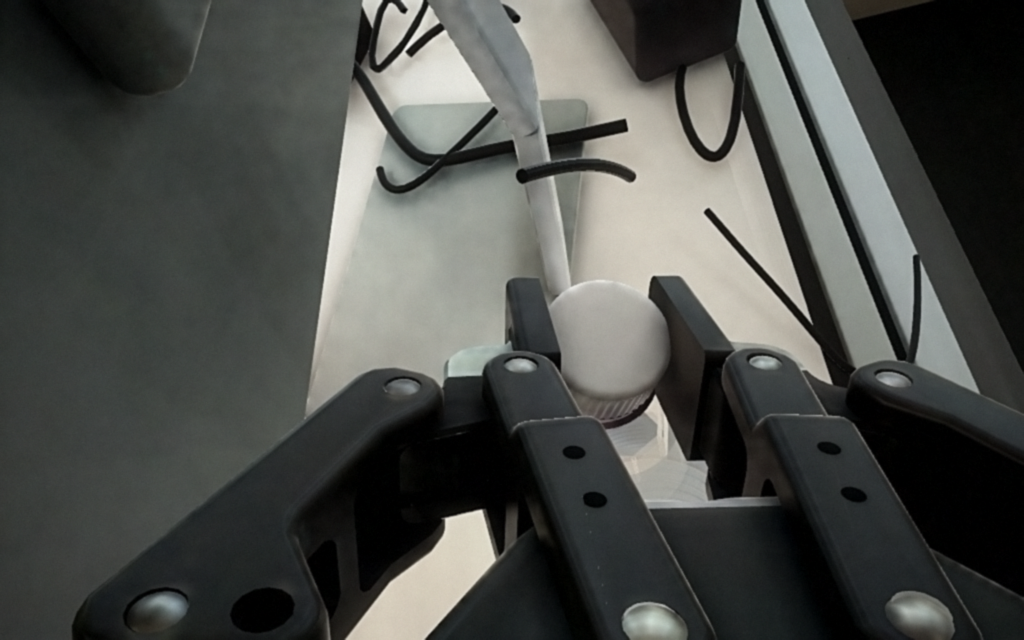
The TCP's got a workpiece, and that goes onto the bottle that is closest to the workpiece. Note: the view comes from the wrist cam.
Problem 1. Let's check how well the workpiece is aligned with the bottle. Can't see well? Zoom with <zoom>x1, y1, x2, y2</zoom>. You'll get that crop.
<zoom>430, 270, 680, 520</zoom>
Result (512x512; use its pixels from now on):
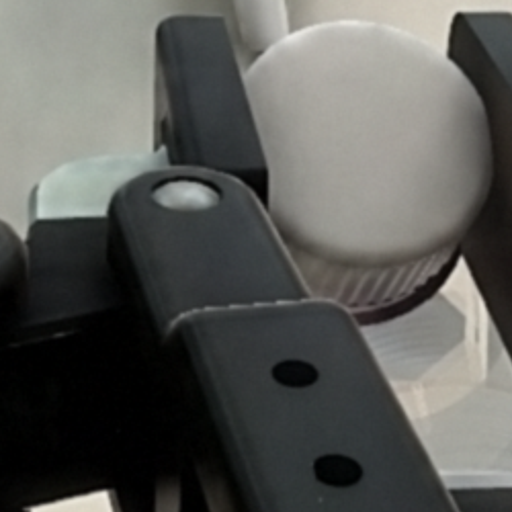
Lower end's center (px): (333, 203)
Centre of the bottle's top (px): (386, 306)
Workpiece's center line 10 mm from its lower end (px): (351, 163)
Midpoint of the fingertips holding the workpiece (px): (328, 97)
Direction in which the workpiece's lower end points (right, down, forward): [-0.08, 0.44, 0.90]
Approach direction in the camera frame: [0.22, 0.52, 0.83]
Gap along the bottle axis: 18.1 mm
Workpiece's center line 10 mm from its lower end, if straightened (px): (319, 155)
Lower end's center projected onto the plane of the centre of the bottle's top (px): (356, 279)
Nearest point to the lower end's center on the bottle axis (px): (366, 231)

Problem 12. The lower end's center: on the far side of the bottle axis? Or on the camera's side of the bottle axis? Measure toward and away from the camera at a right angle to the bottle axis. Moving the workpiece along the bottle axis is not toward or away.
Far side

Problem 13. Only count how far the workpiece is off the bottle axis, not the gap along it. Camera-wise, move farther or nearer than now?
Nearer

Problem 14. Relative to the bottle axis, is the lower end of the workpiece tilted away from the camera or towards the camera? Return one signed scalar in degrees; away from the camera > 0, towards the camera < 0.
9

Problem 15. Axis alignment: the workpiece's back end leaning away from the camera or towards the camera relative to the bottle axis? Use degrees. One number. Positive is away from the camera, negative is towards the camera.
-9

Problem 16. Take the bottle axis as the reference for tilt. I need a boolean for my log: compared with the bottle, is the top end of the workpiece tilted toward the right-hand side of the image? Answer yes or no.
yes

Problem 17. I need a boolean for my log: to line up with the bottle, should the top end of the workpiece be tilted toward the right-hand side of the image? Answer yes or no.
no
